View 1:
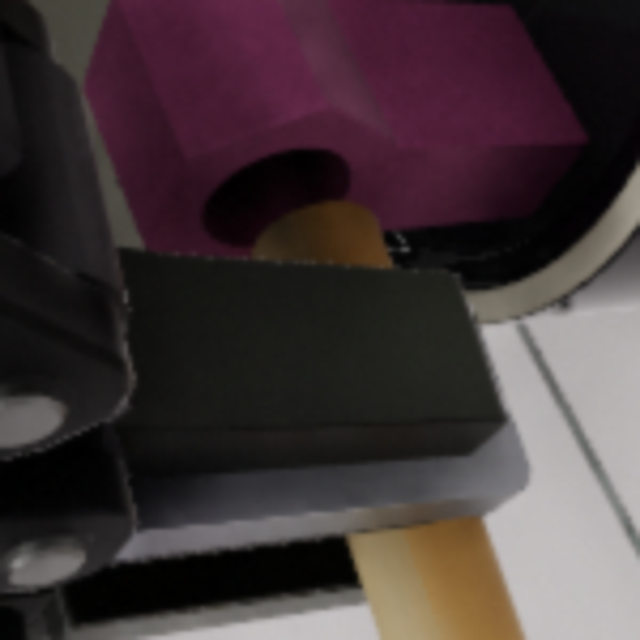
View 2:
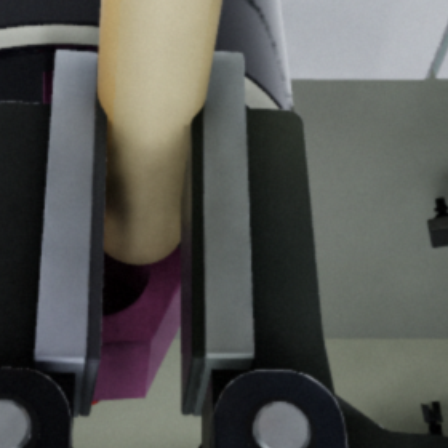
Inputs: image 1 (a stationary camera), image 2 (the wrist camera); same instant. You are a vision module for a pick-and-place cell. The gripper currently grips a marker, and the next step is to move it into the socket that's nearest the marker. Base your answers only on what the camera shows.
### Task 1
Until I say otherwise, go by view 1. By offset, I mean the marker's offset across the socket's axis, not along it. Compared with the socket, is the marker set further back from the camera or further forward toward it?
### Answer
Further back

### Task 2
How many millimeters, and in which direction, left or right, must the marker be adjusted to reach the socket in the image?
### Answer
2 mm, left

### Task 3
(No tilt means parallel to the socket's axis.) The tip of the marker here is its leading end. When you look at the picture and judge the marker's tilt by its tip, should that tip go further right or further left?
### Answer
The tip should go further left.

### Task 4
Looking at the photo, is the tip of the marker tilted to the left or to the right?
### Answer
To the right.

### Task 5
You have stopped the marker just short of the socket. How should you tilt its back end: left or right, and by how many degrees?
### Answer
Right, 5°

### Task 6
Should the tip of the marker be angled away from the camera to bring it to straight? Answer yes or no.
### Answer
no
